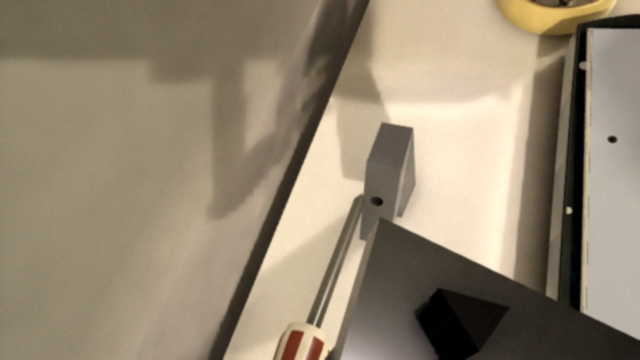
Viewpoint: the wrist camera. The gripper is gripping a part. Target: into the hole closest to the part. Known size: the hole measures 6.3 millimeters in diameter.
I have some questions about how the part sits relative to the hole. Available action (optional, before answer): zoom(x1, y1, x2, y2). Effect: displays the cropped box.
zoom(300, 150, 400, 250)
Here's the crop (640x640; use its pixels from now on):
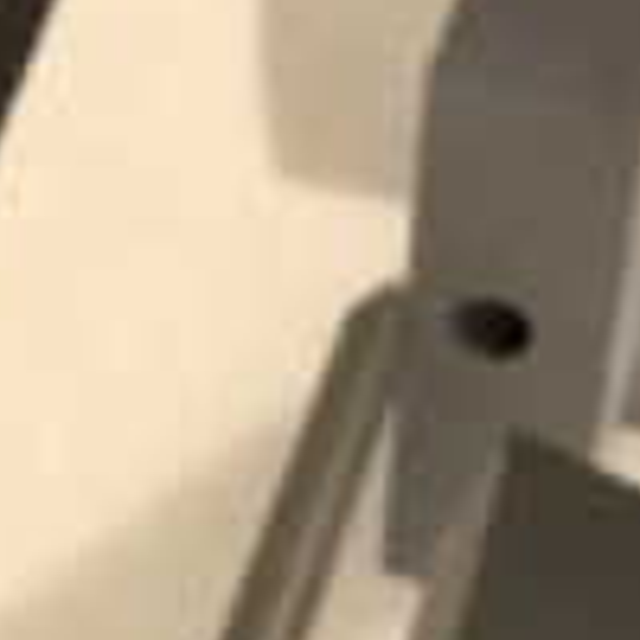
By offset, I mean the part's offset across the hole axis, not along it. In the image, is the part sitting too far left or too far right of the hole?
Left
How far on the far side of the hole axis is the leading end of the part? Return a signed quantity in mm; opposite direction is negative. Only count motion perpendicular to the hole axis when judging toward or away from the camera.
-5
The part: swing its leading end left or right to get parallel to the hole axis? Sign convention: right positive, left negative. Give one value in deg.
-1
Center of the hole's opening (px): (491, 328)
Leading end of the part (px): (401, 270)
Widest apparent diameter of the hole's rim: 82 px
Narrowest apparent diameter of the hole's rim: 56 px
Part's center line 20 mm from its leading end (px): (333, 450)
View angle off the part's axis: 43 degrees
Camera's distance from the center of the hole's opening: 20.6 cm
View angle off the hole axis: 45 degrees
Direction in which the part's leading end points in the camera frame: [0.32, -0.62, 0.72]
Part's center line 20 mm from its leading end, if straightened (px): (334, 455)
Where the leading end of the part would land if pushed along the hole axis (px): (408, 253)
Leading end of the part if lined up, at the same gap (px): (486, 345)
